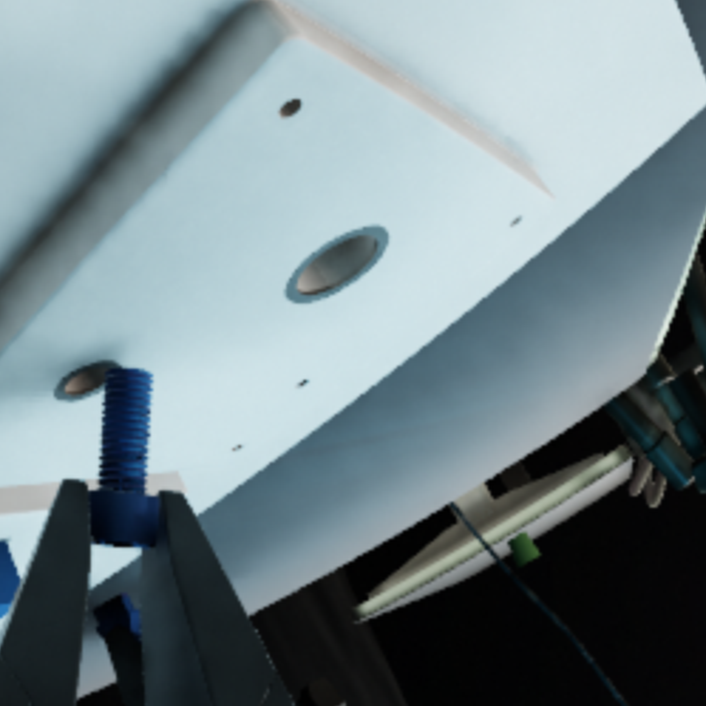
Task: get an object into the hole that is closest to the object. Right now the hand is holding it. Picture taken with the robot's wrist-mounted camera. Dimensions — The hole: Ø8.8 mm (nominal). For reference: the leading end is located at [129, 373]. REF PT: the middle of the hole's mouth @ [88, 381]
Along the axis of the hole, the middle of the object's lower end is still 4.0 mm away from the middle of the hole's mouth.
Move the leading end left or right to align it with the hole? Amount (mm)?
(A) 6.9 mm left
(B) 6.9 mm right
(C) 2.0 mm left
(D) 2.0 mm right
A
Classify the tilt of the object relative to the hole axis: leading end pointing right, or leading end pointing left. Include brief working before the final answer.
Leading end at [129, 373]
20 mm back along its center line: [120, 493]
If it were straight, that would be at [179, 479]
The difference has a component of 60.5 px left
At about 6.29 px/mm, that's 60.5 / 6.29 = 9.6 mm
Its back end leans asin(9.6 / 20) = 29° that way, so its leading end points right
Answer: right
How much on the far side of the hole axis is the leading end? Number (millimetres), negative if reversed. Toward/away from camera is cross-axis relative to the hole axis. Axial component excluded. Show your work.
Leading end at [129, 373], hole at [88, 381]
Gap along the axis ≈ 4.0 mm
Pushed straight in, it lands at [120, 354]
Its miss has a component of 11.4 px towards the camera
Scale that way ≈ 2.43 px/mm
Offset = 11.4 / 2.43 = 4.7 mm
Answer: -4.7
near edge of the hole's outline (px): [83, 372]
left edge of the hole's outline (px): [64, 392]
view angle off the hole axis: 66 degrees
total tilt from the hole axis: 30 degrees
